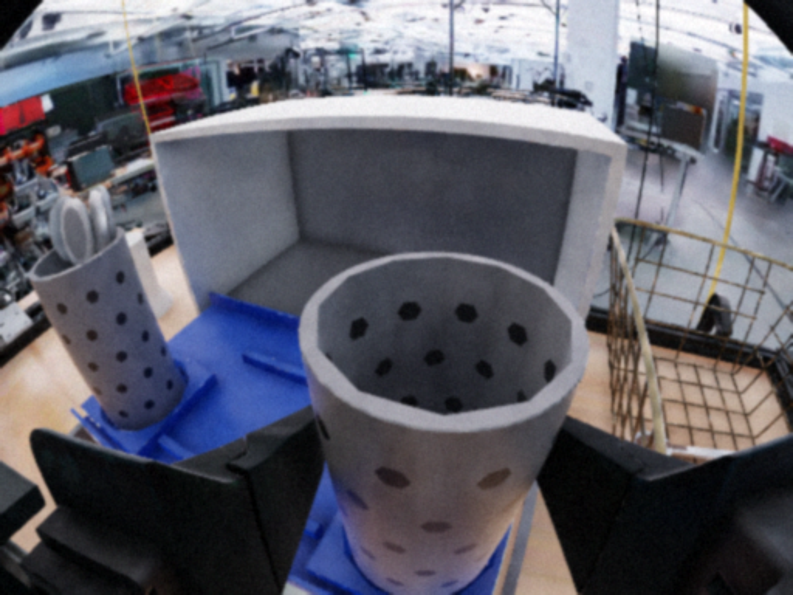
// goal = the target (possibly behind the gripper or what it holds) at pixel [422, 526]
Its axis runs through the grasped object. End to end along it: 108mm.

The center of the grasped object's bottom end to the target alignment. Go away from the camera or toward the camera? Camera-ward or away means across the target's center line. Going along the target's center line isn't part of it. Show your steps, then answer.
Lower end at x=421, y=533, target at x=422, y=526
Gap along the axis ≈ 2.6 mm
Pushed straight in, it lands at x=421, y=535
Its miss has a component of 9.0 px toward the camera
Scale that way ≈ 2.14 px/mm
Offset = 9.0 / 2.14 = 4.2 mm
Answer: away
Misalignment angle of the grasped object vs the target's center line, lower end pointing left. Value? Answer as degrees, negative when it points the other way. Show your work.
Lower end at x=421, y=533
50 mm back along its center line: x=429, y=472
If it were straight, that would be at x=427, y=476
The difference has a component of 1.4 px right
At about 3.33 px/mm, that's 1.4 / 3.33 = 0.4 mm
Its top leans asin(0.4 / 50) = 0° that way
Answer: 0
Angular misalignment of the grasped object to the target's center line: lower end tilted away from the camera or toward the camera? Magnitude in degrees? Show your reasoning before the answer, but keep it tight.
If it were straight, the grasped object would be seen about 21° from end-on
It's seen about 22° from end-on
Its top leans 22 - 21 = 1° away from the camera, so its lower end points toward the camera
Answer: toward, 1°
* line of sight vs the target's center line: 22°
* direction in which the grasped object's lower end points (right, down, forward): [0.00, 0.85, 0.53]
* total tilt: 2°
